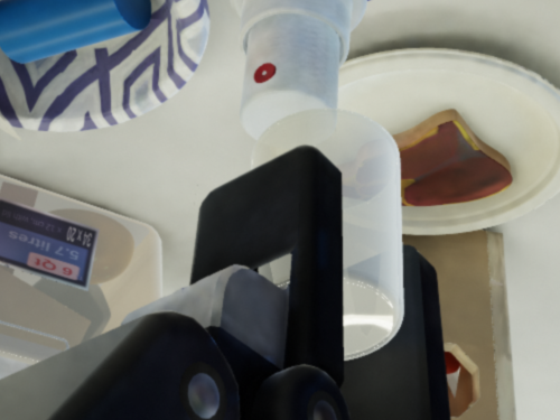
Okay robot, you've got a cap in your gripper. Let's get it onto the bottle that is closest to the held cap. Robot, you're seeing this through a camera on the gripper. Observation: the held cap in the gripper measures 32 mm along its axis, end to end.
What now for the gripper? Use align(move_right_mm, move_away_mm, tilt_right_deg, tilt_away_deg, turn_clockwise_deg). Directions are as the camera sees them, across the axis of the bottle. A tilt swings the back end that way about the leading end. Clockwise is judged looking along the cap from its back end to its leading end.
align(-6.9, 4.9, -3, 10, 0)
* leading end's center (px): (325, 163)
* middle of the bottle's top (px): (287, 122)
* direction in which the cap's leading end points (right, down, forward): [0.00, -0.68, 0.74]
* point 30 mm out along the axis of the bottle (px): (273, 273)
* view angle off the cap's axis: 44.8°
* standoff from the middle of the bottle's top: 11.6 mm
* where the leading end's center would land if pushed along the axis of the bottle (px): (328, 108)
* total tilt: 10.3°
